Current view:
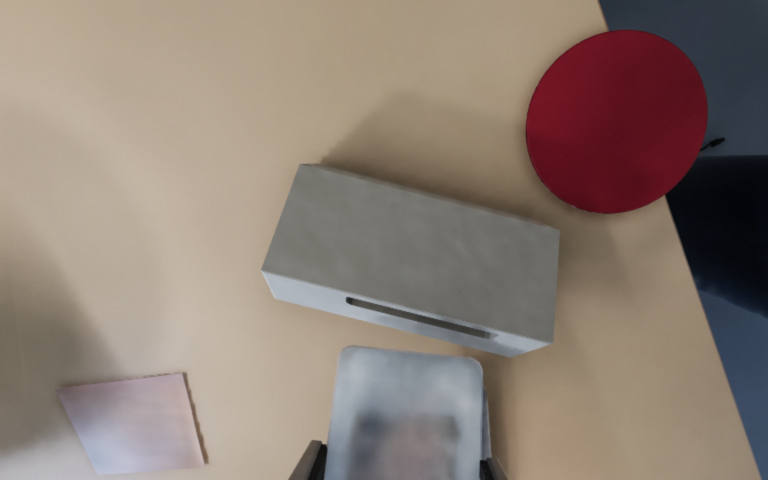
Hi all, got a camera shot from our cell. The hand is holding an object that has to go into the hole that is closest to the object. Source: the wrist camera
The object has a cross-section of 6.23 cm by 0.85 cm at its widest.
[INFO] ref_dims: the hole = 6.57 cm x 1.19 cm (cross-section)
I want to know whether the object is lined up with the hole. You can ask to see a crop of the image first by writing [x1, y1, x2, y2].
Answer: [240, 180, 540, 480]
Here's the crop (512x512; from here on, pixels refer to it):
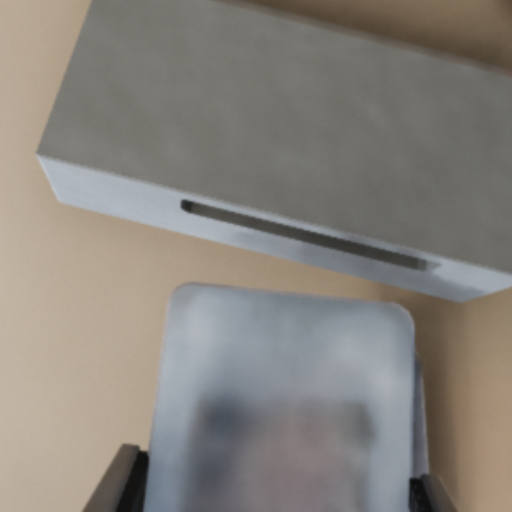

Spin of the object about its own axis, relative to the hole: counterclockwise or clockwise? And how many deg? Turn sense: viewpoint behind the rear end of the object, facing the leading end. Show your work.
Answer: Across its leading end, its midline runs from (179, 281) to (404, 304)
Matched to the hole, that would run from (179, 280) to (401, 305)
So it's rolled about 5° counterclockwise
So: 5° counterclockwise

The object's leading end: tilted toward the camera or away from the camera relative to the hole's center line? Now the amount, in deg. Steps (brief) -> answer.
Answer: If it were straight, the object would be seen about 80° from end-on
It's seen about 85° from end-on
Its rear end leans 85 - 80 = 5° away from the camera, so its leading end points toward the camera
So: 5° toward

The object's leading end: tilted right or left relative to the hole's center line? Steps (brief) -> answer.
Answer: Leading end at (291, 293)
30 mm back along its center line: (282, 419)
If it were straight, that would be at (267, 417)
The difference has a component of 14.7 px right
At about 4.17 px/mm, that's 14.7 / 4.17 = 3.5 mm
Its rear end leans asin(3.5 / 30) = 7° that way, so its leading end points left
So: Left

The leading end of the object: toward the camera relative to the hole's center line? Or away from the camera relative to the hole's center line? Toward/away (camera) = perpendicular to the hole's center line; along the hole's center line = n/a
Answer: Away

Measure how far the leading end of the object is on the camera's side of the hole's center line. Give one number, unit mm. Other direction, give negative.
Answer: -11.3
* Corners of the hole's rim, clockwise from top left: (181, 198), (444, 264), (427, 272), (179, 210)
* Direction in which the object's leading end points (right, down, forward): [0.10, -0.94, 0.33]
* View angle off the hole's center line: 76°
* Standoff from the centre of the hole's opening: 12.4 mm
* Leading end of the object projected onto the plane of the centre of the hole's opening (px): (300, 246)
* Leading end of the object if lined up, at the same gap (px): (299, 286)
